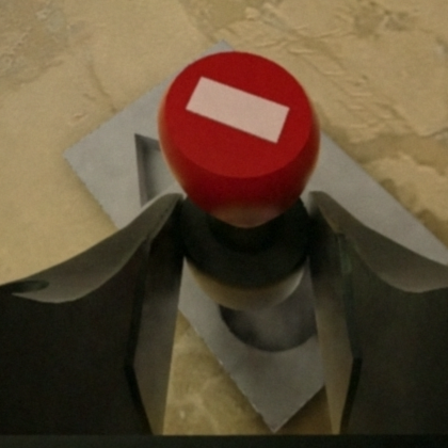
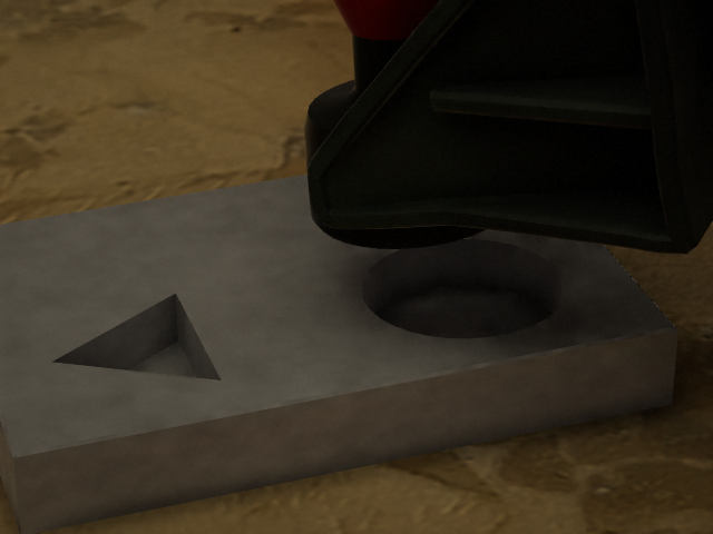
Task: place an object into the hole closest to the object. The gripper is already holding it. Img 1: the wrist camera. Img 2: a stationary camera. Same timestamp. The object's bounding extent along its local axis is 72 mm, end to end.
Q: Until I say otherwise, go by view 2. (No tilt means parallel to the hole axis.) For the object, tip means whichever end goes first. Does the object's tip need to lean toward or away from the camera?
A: It needs to lean away from the camera.
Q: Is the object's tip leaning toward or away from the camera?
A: It's leaning toward the camera.
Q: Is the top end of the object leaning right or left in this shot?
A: Left.
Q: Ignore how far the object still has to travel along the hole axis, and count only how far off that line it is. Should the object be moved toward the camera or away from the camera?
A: away from the camera
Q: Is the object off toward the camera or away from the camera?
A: toward the camera
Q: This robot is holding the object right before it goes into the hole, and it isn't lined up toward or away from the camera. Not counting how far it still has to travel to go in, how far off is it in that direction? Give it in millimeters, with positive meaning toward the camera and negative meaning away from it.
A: +3 mm
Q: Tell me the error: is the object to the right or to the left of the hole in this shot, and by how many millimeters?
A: To the left, 10 millimeters
